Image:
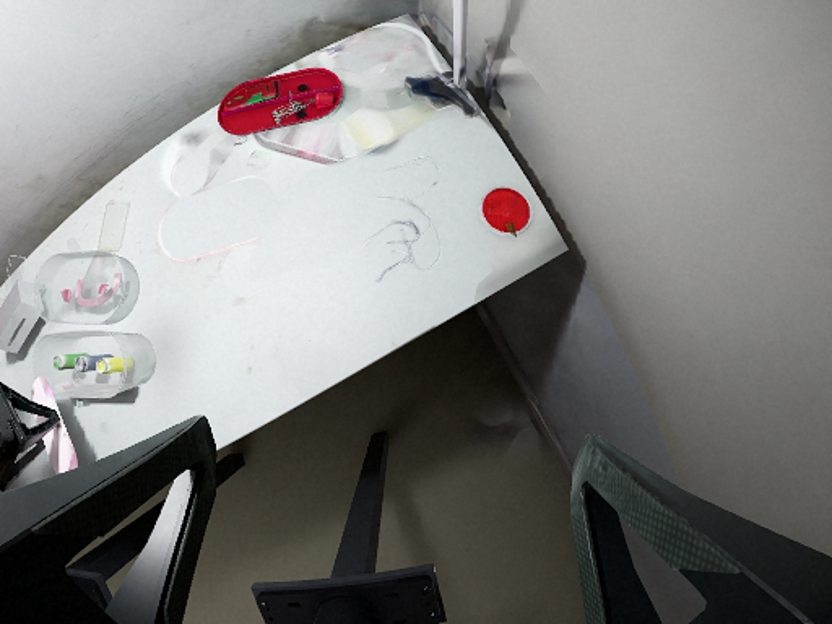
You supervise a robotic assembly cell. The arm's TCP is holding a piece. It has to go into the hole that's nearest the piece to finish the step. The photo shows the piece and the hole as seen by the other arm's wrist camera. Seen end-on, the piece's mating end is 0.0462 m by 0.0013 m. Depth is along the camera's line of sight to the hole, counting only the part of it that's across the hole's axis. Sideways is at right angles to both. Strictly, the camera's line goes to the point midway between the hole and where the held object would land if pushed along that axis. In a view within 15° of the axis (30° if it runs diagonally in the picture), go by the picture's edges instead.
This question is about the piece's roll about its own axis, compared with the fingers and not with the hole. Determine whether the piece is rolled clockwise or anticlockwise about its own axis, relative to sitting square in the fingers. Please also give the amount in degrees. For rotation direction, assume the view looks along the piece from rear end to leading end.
Clockwise, 2°
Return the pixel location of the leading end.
[35, 381]
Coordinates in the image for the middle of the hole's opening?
[16, 332]
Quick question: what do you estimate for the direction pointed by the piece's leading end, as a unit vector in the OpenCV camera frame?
[-0.69, -0.67, 0.28]
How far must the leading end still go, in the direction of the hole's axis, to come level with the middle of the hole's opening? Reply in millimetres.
Hard to tell from this far: about 60 to 121 mm. A closer look would settle it.
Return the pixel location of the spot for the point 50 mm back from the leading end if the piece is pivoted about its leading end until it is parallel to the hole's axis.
[47, 417]
